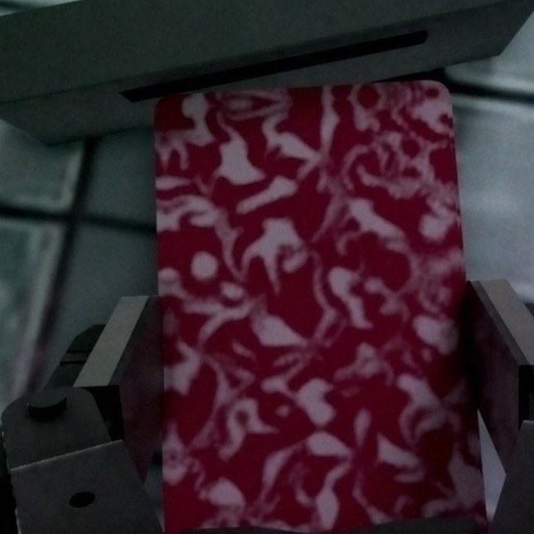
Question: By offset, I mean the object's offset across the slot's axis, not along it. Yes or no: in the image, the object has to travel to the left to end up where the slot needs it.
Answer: Yes
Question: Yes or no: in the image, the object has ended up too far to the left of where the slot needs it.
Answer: No
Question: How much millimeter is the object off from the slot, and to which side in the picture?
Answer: 4.1 mm to the right
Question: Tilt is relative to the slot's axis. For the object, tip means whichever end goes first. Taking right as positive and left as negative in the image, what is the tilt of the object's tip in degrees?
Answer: 9°
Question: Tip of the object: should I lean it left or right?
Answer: Left.
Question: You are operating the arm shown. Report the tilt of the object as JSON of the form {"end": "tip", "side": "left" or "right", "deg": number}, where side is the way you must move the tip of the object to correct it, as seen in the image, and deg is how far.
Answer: {"end": "tip", "side": "left", "deg": 9}
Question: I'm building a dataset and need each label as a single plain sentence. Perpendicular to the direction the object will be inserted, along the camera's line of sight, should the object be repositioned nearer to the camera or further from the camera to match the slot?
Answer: It should be repositioned further from the camera.
